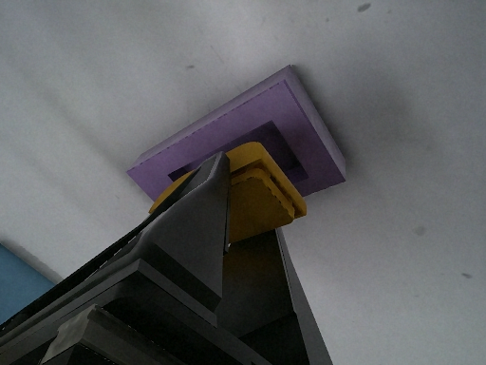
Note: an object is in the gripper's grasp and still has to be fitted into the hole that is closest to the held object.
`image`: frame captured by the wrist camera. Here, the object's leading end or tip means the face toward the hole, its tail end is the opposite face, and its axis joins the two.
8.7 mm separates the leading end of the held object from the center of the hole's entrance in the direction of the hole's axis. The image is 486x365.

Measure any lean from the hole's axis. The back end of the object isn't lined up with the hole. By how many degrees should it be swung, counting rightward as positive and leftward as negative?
-2°
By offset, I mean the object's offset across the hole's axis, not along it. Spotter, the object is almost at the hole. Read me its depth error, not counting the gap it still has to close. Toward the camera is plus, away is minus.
+2 mm
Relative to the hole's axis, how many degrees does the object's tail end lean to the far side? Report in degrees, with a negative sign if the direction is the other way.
+3
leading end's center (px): x=232, y=184
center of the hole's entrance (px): x=234, y=176
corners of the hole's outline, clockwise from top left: x=167, y=174, x=271, y=119, x=309, y=177, x=205, y=218
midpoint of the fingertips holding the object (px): x=224, y=202
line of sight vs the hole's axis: 39°
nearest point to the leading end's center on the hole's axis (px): x=229, y=186
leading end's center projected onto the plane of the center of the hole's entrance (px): x=236, y=174
